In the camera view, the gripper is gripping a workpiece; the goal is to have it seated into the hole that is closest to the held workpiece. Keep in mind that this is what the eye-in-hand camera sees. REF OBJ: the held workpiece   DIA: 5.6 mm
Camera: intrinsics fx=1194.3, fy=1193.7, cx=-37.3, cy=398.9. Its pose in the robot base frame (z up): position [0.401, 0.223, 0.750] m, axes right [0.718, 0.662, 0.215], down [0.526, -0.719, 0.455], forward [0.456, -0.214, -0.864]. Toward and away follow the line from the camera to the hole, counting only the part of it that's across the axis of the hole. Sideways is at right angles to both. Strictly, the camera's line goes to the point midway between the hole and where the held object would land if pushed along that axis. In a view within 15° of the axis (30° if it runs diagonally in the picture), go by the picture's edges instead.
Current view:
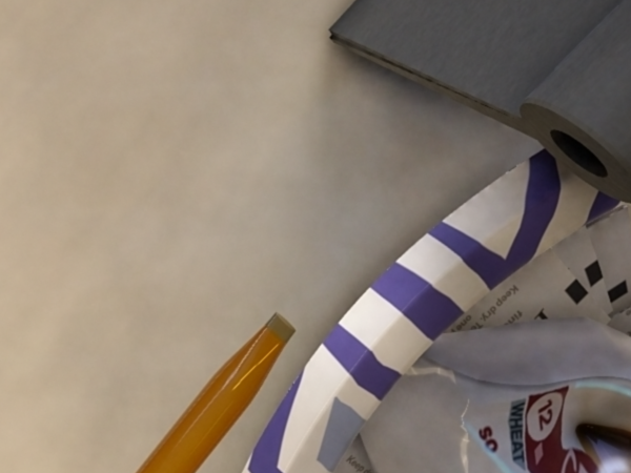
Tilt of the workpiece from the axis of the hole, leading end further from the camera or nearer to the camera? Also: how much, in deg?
11° further
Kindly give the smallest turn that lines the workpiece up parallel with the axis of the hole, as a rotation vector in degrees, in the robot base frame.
[13, 0, 2]
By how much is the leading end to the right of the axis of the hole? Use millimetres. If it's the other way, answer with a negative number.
-10.0
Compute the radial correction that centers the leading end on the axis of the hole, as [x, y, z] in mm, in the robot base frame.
[7.3, 0.0, 6.9]
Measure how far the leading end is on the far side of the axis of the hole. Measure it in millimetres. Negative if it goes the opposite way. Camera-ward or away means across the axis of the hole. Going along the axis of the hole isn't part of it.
0.9
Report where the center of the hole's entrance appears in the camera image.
(578, 153)
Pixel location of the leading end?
(285, 321)
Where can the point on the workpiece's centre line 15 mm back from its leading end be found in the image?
(206, 420)
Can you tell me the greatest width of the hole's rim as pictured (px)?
73
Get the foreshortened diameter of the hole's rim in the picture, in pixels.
19
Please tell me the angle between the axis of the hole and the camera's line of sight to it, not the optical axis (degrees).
76
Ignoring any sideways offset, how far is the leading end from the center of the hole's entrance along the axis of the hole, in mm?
34.6 mm
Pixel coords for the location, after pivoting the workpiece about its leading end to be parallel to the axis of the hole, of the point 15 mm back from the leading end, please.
(196, 412)
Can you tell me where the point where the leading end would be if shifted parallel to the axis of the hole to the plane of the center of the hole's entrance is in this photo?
(507, 96)
